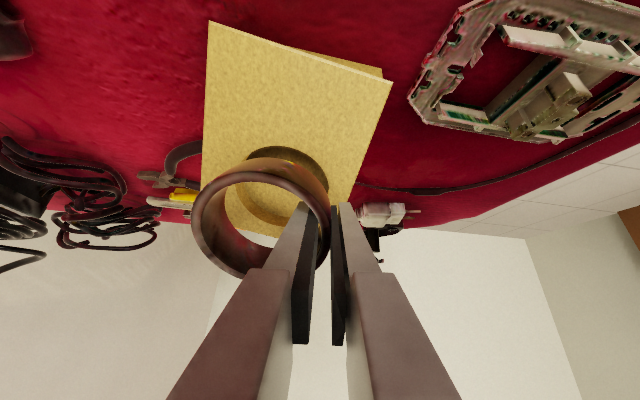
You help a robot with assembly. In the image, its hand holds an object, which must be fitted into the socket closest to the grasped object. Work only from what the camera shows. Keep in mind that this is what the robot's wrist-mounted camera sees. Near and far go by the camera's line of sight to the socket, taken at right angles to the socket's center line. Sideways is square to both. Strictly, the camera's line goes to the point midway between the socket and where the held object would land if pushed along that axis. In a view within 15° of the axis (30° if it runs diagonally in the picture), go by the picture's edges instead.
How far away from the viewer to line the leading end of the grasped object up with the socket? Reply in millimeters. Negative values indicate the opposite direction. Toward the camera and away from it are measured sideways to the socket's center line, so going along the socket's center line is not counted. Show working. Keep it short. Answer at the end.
Leading end at (273, 210), socket at (282, 189)
Gap along the axis ≈ 25.0 mm
Pushed straight in, it lands at (285, 185)
Its miss has a component of 4.9 px toward the viewer
Scale that way ≈ 1.84 px/mm
Offset = 4.9 / 1.84 = 2.7 mm
Answer: 2.7
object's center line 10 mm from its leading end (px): (266, 223)
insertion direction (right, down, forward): [0.04, -0.44, 0.90]
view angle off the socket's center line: 26 deg
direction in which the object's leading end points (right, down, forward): [0.03, -0.40, 0.92]
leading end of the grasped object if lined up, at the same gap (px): (269, 215)
